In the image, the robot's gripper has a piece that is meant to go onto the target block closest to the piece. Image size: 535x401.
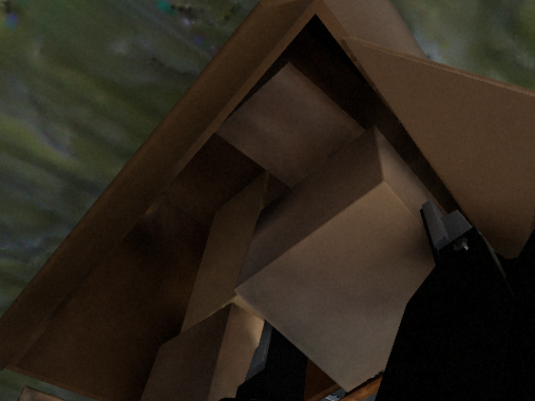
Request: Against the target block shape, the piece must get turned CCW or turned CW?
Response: CCW
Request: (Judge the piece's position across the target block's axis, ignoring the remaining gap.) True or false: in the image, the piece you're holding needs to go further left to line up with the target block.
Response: True
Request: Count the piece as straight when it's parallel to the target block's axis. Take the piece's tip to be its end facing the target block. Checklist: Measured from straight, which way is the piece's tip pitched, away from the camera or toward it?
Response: The tip is pitched 14° away from the camera.
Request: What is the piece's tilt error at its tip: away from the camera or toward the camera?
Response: The tip is off by 14° away from the camera.
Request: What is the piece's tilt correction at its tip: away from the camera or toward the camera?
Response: The tip needs 14° toward the camera.
